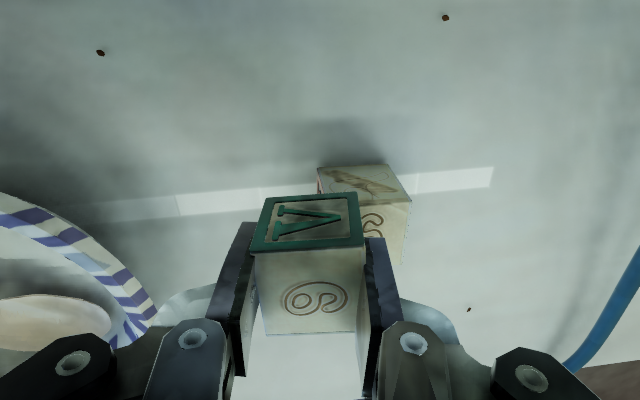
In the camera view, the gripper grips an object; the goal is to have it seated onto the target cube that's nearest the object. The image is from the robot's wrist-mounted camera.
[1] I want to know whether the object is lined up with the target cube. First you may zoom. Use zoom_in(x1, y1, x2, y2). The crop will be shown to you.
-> zoom_in(180, 60, 520, 400)
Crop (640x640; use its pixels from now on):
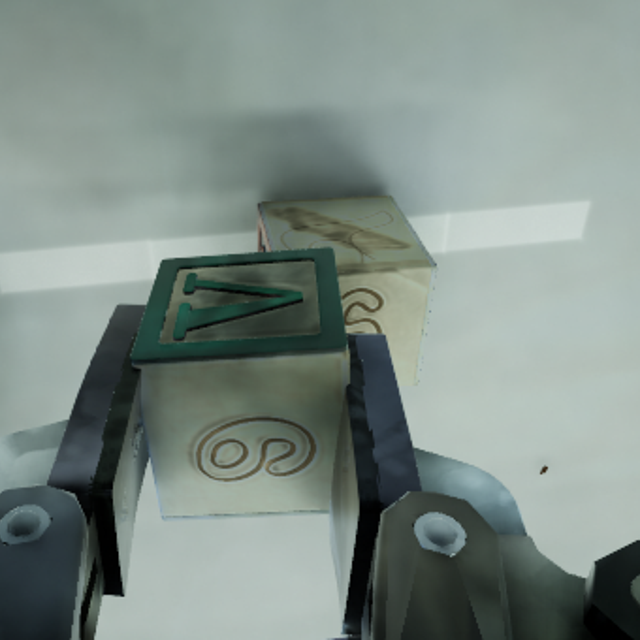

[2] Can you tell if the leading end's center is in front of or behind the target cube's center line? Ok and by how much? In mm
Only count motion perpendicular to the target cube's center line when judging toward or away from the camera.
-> in front, 12.4 mm

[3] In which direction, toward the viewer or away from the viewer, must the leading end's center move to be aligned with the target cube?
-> away

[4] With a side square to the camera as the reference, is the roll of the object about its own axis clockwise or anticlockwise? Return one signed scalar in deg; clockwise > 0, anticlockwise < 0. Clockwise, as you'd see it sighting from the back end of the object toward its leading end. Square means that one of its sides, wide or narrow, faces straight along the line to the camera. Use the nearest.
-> -8.5

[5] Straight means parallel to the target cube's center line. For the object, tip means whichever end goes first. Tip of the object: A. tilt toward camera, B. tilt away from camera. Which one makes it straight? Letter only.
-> A

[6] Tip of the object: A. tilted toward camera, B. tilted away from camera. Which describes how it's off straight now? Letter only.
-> B

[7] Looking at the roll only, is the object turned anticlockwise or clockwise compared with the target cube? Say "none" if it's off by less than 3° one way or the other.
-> anticlockwise

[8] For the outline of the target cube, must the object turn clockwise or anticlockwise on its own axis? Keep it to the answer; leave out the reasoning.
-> clockwise

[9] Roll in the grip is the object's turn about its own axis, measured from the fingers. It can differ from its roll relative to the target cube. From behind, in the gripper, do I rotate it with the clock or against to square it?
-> with

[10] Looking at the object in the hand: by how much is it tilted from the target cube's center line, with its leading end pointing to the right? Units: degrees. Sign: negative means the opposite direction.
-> 7.2

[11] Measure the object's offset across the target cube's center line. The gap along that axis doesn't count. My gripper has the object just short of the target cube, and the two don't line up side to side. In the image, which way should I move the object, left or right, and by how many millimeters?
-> Right, 17.5 mm

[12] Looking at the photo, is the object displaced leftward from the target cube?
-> Yes

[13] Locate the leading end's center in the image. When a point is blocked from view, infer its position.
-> x=253, y=327

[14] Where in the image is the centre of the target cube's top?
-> x=353, y=335

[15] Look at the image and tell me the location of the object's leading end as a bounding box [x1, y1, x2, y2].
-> [160, 246, 338, 399]

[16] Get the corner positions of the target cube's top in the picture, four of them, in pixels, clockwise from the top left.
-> x=277, y=275, x=439, y=264, x=418, y=387, x=274, y=399

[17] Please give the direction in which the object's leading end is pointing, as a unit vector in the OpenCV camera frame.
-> [0.03, -0.46, 0.89]

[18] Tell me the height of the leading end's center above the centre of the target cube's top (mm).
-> 4.9 mm

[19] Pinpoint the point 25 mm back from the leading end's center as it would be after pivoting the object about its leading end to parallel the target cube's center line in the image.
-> x=272, y=430
